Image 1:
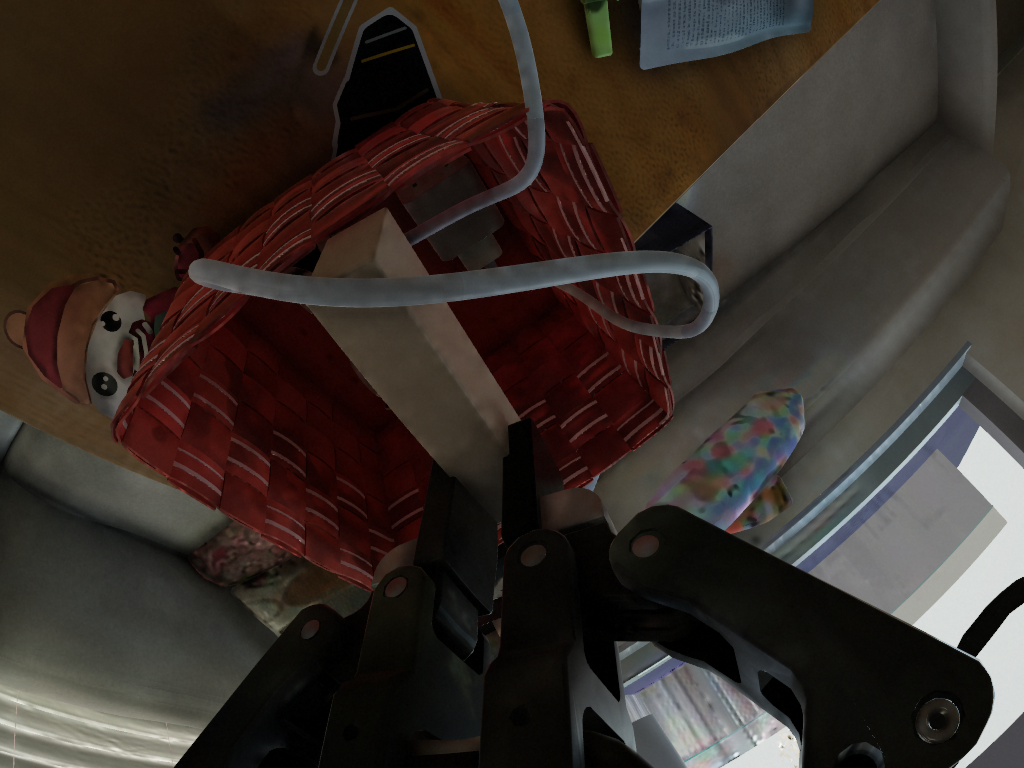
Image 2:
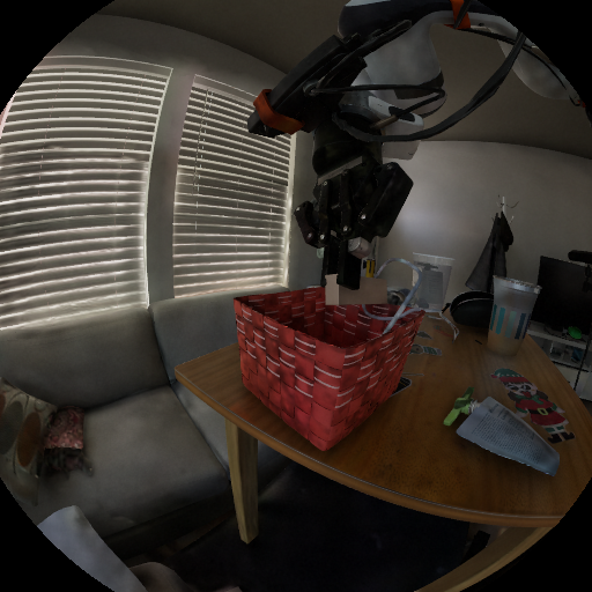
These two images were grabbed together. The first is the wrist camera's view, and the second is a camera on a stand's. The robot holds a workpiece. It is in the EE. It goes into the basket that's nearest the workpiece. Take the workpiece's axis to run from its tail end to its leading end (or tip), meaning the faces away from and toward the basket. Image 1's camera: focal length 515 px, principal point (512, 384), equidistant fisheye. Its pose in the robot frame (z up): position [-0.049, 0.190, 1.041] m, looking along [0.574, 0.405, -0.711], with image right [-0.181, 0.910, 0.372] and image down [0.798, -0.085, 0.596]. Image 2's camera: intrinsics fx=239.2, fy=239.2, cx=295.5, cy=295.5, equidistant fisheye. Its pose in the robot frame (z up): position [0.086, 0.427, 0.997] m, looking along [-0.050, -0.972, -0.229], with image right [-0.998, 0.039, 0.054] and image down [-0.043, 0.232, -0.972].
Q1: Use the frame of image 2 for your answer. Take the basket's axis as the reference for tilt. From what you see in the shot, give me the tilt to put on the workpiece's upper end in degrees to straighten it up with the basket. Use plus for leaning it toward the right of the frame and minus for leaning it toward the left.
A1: 6.5°
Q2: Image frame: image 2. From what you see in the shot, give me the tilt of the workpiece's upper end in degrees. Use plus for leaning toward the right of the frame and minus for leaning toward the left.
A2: -6.5°
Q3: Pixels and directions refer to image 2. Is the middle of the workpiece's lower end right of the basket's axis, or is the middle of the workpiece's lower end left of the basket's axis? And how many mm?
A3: 24.6 mm right
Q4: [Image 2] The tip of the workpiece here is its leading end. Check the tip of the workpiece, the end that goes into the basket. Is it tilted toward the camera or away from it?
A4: Toward the camera
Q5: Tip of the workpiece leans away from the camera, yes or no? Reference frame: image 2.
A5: No
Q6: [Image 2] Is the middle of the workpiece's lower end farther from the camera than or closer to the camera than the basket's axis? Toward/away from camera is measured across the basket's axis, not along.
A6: farther
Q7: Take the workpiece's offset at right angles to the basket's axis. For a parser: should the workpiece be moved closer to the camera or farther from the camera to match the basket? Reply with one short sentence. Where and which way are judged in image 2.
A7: It should be moved closer to the camera.
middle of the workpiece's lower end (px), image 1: (442, 351)
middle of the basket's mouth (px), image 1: (443, 414)
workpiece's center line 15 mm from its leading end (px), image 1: (443, 393)
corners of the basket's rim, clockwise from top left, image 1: (119, 415), (545, 91), (670, 409), (395, 585)
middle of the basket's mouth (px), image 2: (331, 313)
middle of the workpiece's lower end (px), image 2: (359, 304)
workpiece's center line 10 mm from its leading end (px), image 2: (359, 293)
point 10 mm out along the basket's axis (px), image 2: (332, 302)
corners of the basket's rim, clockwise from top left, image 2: (233, 305), (326, 292), (424, 319), (341, 363)
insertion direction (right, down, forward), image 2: [-0.05, 0.97, 0.23]
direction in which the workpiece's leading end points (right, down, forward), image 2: [0.00, 1.00, -0.02]
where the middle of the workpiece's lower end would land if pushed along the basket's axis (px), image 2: (358, 313)
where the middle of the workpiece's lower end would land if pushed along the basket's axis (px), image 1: (433, 333)
